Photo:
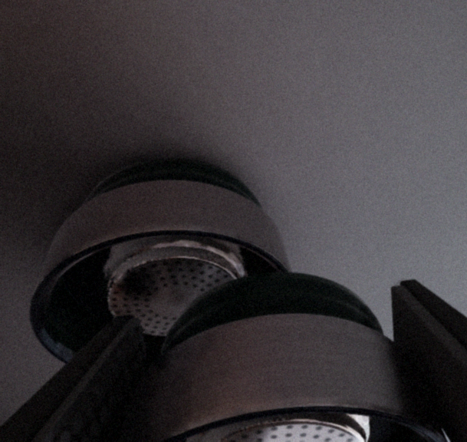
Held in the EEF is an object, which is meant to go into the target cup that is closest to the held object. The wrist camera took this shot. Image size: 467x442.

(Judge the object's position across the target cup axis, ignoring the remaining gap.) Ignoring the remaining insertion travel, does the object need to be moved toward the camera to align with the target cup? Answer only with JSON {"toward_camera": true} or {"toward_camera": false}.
{"toward_camera": true}

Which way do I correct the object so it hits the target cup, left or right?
left

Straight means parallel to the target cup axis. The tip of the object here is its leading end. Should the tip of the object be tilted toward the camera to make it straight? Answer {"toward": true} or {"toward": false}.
{"toward": true}

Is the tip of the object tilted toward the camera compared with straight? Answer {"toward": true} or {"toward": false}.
{"toward": false}

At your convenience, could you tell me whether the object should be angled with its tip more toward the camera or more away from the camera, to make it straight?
Toward

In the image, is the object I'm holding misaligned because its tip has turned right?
Yes

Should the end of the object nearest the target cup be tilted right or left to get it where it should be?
left
